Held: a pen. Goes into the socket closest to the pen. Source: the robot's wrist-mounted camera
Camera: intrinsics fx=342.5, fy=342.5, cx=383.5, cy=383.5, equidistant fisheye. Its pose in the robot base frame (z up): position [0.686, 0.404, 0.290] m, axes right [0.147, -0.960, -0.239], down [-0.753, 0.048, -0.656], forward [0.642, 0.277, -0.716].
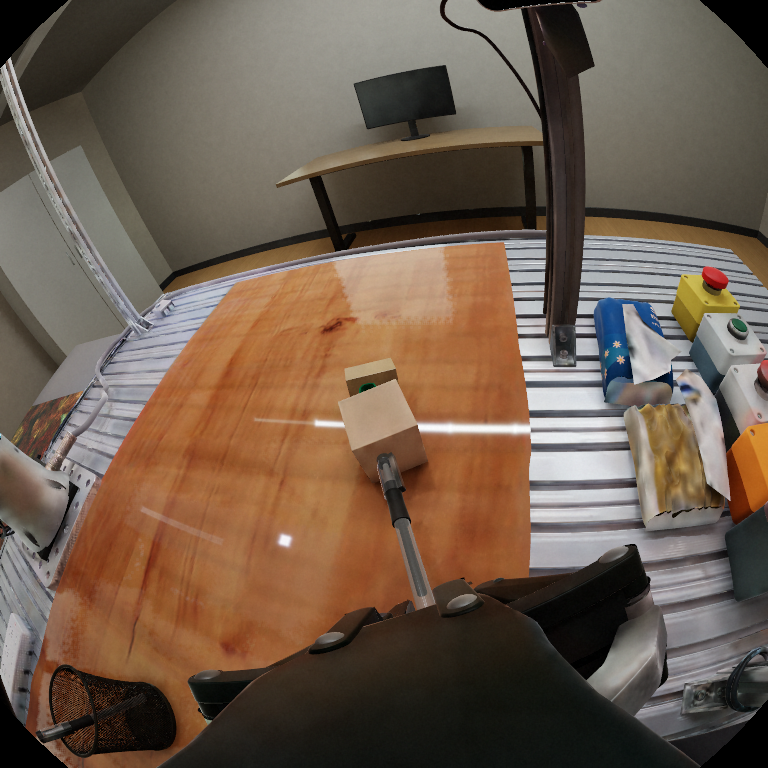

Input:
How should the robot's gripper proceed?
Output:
It's lined up and straight, so slide it straight in.
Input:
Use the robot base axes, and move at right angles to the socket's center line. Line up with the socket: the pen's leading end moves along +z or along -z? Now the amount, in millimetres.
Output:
0 mm
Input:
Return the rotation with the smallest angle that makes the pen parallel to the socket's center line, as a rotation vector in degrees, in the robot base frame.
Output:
[-1, 0, -1]
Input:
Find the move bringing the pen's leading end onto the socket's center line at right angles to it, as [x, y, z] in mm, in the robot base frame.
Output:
[0.0, 0.1, 0.1]
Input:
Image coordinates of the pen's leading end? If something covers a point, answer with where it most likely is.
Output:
(384, 457)
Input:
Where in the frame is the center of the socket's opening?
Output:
(367, 389)
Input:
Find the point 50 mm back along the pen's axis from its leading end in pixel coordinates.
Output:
(398, 503)
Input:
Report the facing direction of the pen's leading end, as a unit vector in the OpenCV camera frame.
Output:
[-0.16, -0.41, 0.90]
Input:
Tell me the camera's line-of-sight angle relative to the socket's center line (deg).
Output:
25.7°
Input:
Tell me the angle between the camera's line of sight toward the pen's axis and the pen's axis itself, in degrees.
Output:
37.9°
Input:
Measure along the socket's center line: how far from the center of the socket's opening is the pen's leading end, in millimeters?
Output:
120 mm
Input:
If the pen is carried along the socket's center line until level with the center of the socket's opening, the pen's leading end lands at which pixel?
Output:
(368, 389)
